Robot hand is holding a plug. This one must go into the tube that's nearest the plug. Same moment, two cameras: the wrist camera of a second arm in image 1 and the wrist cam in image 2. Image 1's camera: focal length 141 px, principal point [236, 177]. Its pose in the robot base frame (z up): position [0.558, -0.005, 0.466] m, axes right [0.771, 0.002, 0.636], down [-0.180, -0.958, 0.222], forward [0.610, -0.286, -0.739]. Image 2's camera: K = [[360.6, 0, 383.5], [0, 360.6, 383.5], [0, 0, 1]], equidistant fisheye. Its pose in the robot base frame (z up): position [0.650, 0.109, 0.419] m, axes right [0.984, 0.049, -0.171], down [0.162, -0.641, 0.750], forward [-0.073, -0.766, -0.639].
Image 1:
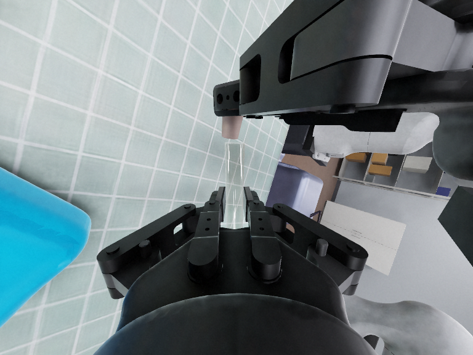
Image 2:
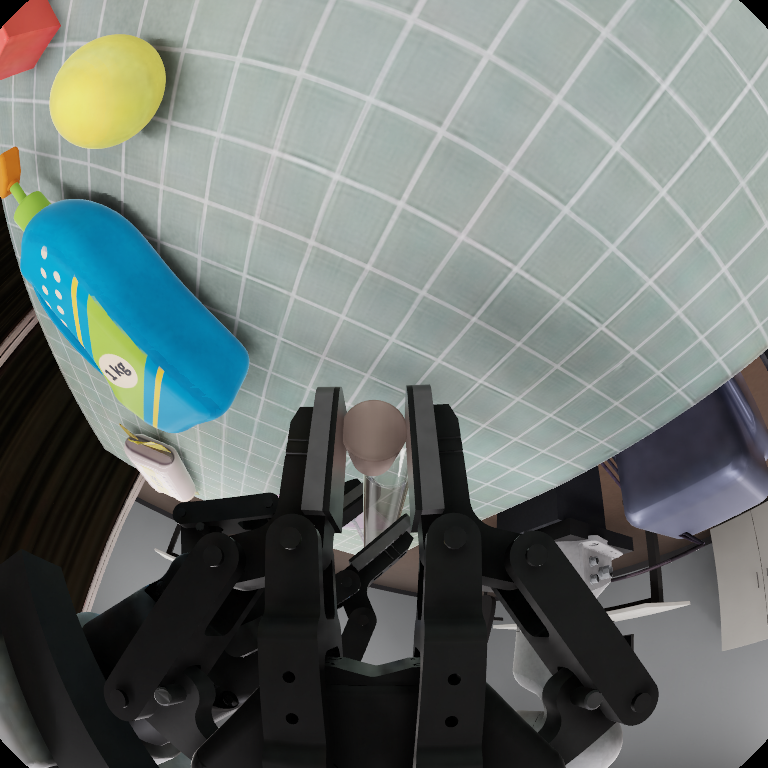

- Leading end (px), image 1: [229, 137]
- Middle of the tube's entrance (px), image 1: [234, 142]
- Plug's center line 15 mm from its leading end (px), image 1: [232, 120]
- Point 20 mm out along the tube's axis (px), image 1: [234, 120]
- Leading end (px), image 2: [372, 456]
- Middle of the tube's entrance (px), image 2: [388, 464]
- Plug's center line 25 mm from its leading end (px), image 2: [374, 432]
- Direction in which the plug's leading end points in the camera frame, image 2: [-0.05, 0.47, 0.88]
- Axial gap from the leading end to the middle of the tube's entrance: 4.5 mm
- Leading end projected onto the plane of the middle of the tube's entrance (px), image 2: [372, 461]
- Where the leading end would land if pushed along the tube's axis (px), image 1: [229, 142]

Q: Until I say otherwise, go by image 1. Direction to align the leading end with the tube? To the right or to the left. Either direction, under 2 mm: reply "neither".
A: Right

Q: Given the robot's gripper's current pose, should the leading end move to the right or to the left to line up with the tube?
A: Right

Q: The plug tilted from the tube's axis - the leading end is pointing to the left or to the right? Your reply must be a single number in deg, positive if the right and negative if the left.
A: -8

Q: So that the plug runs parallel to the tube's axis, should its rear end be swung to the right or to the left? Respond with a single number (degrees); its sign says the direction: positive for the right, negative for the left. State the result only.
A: -8

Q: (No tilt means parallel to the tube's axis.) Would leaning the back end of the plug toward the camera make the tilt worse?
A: Yes

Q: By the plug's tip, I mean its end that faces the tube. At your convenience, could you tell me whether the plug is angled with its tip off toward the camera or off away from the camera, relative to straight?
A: Away

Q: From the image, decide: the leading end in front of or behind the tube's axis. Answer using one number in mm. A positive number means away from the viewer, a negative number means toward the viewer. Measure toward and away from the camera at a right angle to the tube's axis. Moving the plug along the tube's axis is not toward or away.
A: -3.9

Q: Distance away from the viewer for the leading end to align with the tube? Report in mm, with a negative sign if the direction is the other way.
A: 3.9
